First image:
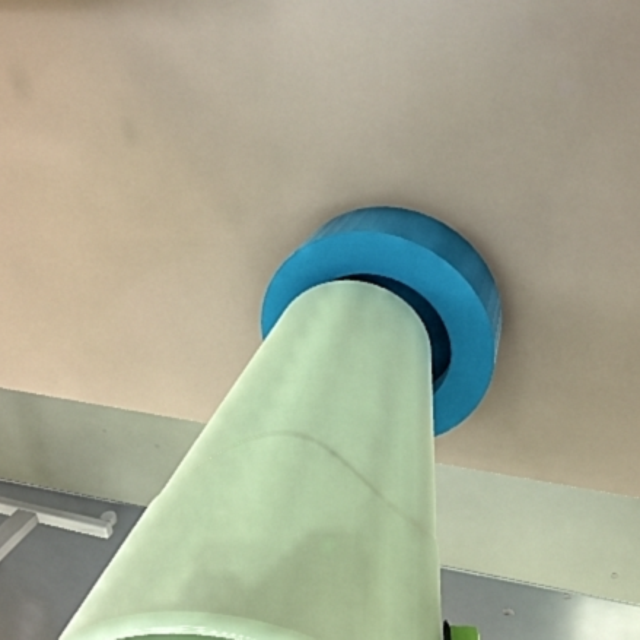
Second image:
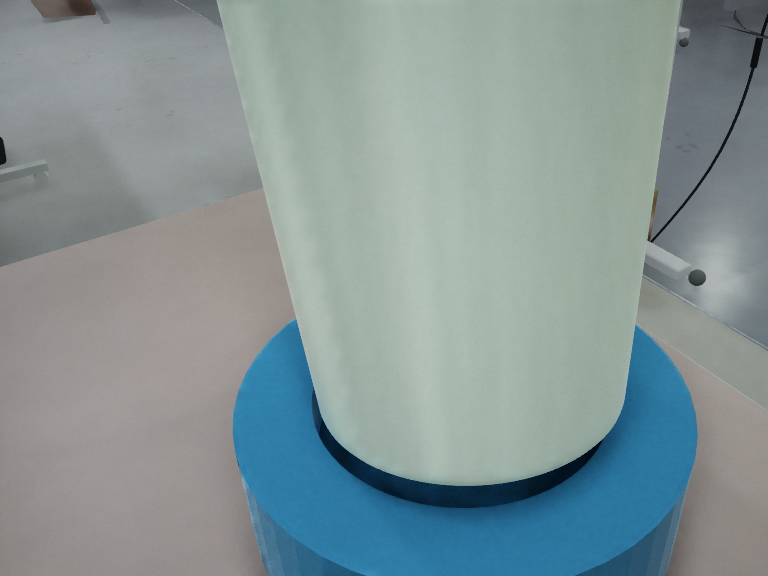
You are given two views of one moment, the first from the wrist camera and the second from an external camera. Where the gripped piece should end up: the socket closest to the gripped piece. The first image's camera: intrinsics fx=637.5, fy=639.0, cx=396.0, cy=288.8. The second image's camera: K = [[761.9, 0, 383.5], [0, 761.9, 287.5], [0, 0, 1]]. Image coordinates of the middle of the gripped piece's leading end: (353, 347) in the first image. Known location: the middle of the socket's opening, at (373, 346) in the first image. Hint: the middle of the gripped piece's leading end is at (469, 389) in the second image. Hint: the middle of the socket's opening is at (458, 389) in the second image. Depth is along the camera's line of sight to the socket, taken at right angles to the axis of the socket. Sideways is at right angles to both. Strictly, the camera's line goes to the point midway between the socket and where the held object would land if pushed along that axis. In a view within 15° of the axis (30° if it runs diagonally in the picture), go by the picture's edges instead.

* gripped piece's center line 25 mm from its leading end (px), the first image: (343, 381)
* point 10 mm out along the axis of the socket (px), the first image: (366, 357)
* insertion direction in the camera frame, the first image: [0.23, -0.42, 0.88]
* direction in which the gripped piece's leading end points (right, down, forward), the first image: [0.09, -0.46, 0.89]
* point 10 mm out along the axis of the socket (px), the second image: (458, 357)
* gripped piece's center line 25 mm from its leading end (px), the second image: (462, 290)
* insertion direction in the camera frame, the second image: [0.06, 0.82, 0.56]
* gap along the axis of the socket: 6.3 mm
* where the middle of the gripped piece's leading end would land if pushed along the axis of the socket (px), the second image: (469, 410)
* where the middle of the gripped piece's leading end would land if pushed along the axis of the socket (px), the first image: (357, 340)

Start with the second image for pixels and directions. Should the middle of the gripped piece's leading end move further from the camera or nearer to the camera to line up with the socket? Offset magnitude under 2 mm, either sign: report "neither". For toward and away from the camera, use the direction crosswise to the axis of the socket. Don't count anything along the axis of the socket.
further

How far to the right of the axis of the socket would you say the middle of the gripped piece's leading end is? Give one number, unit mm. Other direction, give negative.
2.6

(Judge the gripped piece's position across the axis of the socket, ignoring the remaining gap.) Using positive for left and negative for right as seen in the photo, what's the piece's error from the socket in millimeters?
-2.6 mm

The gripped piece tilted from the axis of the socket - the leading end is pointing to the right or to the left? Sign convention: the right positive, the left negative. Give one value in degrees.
3

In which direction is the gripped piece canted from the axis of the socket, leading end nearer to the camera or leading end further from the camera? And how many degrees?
8 deg nearer

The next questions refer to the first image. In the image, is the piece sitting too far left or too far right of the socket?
Left
